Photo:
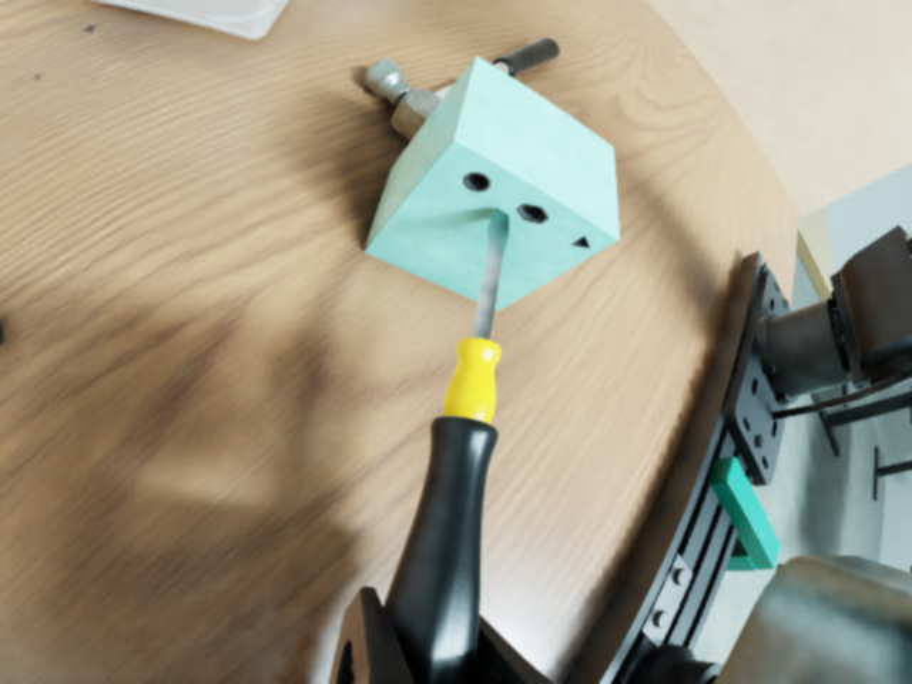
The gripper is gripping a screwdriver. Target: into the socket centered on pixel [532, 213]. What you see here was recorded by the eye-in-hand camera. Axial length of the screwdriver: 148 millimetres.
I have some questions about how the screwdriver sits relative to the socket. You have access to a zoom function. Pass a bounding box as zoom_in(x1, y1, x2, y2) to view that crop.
zoom_in(430, 180, 580, 330)
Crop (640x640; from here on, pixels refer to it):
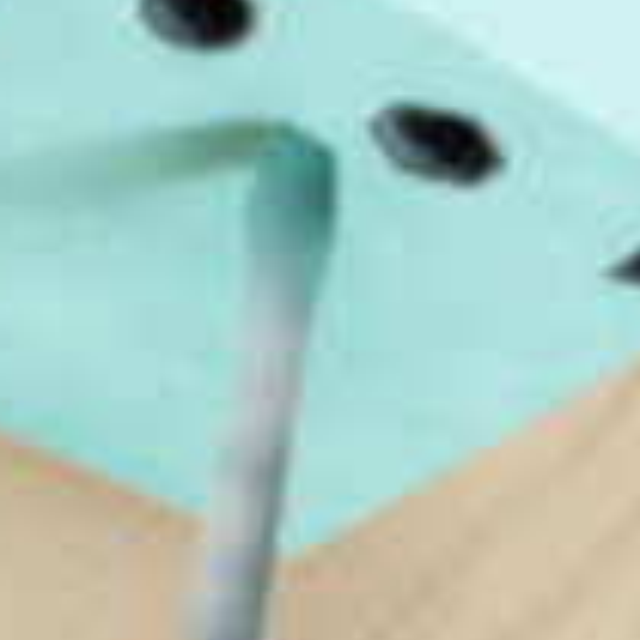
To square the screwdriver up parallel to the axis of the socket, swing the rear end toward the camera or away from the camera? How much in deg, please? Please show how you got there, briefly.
If it were straight, the screwdriver would be seen about 49° from end-on
It's seen about 53° from end-on
Its rear end leans 53 - 49 = 4° away from the camera, so its leading end points toward the camera
=> 4° toward
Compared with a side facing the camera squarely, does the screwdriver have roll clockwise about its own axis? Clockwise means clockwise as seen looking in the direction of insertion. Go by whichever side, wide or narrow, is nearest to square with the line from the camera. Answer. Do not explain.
Yes
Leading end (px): [305, 136]
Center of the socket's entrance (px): [438, 145]
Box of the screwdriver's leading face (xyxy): [272, 116, 338, 156]
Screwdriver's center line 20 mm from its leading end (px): [267, 360]
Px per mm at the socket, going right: 13.3
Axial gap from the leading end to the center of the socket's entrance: 1.2 mm
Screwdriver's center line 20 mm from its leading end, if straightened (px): [274, 350]
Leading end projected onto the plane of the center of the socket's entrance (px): [307, 125]
